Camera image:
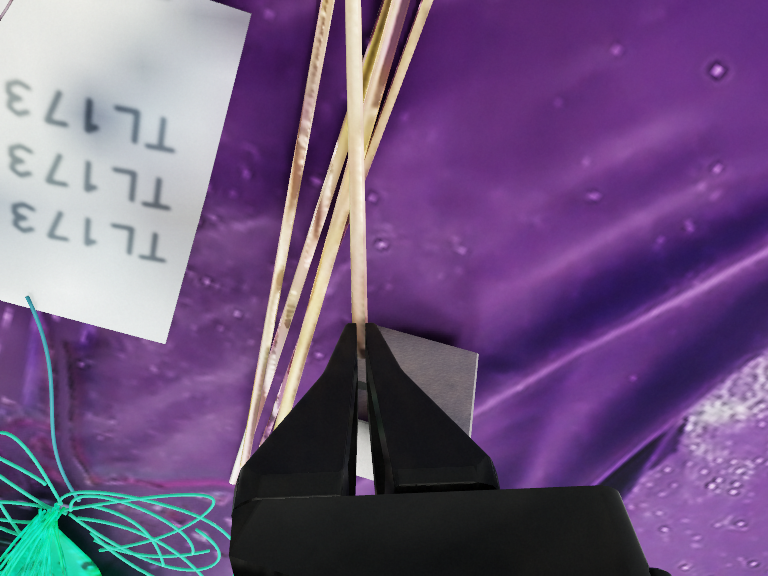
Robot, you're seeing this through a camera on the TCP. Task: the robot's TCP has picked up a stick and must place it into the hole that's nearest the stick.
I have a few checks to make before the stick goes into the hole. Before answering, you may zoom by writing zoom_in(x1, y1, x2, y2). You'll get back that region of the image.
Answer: zoom_in(290, 280, 440, 430)
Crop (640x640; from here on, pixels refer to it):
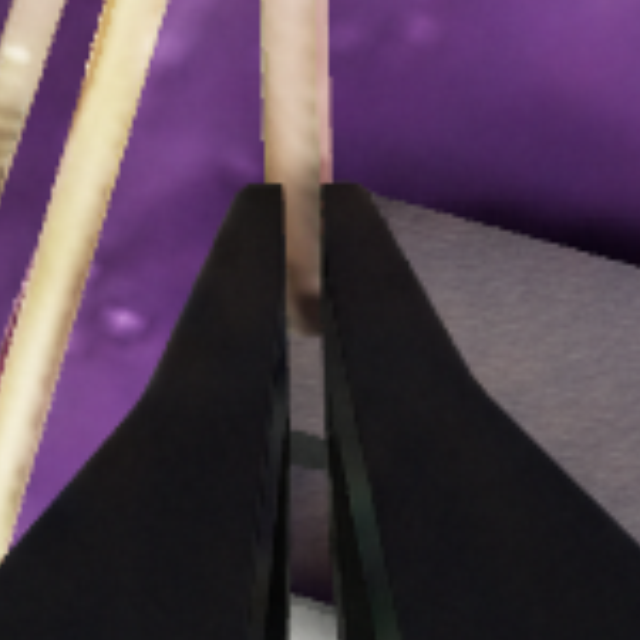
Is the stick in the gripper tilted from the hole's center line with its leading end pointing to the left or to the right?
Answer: Right
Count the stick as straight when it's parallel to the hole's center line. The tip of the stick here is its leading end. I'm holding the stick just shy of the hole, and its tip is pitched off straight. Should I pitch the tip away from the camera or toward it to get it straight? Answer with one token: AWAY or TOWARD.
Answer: TOWARD
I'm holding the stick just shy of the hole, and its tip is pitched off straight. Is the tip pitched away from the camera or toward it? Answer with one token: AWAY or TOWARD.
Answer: AWAY
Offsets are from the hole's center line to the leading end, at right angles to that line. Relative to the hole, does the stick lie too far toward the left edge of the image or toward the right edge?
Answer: It lies too far toward the left edge.
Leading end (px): x=301, y=323
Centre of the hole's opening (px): x=303, y=449
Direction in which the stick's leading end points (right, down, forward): [-0.01, 0.82, 0.57]
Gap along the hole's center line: 11.6 mm
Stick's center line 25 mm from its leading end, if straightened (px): x=361, y=39
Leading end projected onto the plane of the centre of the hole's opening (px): x=275, y=443
